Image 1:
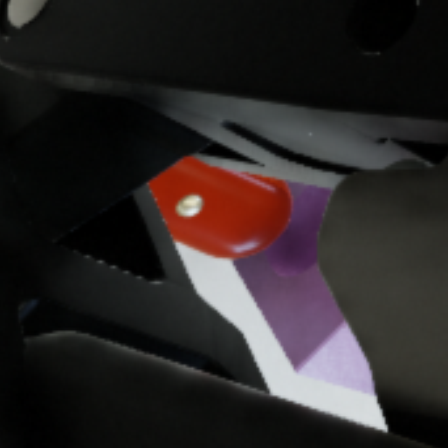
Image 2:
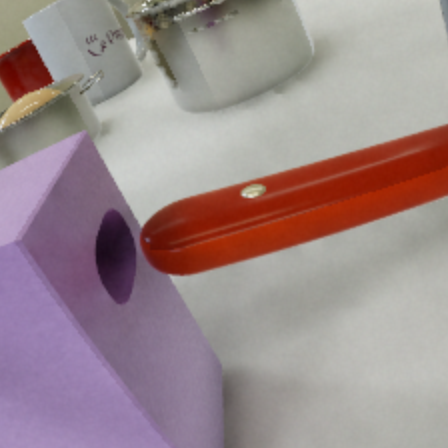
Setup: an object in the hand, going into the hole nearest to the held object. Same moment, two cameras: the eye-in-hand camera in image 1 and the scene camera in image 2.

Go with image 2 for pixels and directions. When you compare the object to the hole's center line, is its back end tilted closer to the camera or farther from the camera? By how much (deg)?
8 degrees farther
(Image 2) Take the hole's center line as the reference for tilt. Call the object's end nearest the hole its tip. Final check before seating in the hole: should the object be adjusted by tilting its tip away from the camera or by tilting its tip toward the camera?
It should be adjusted by tilting its tip 8° away from the camera.
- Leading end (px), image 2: [141, 246]
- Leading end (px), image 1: [277, 227]
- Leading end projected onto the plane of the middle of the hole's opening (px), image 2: [128, 250]
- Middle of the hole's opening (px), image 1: [312, 223]
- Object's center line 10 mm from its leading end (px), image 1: [231, 206]
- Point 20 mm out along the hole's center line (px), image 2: [236, 208]
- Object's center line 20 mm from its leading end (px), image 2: [259, 217]
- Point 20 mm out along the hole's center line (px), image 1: [233, 188]
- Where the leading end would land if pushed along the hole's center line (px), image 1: [285, 231]
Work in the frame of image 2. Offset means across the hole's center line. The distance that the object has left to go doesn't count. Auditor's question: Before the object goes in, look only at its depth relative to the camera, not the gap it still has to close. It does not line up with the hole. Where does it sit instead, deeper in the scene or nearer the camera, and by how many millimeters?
Deeper in the scene, 5.1 mm
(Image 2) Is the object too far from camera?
Yes
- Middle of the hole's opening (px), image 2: [117, 253]
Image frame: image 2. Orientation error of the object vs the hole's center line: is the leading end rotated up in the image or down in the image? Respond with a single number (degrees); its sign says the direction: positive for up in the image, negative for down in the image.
7
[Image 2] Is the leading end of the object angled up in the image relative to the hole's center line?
Yes
